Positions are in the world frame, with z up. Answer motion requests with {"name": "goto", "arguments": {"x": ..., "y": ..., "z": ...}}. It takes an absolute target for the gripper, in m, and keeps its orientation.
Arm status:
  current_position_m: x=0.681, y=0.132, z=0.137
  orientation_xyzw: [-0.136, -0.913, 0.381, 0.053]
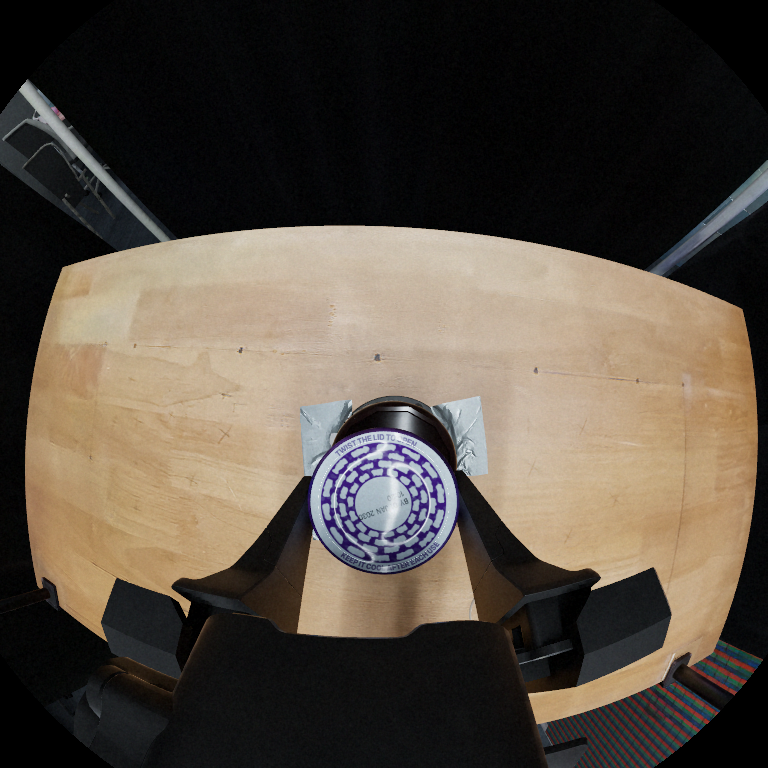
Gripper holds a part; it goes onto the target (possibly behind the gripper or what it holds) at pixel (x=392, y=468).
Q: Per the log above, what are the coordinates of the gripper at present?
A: x=0.681, y=0.132, z=0.137
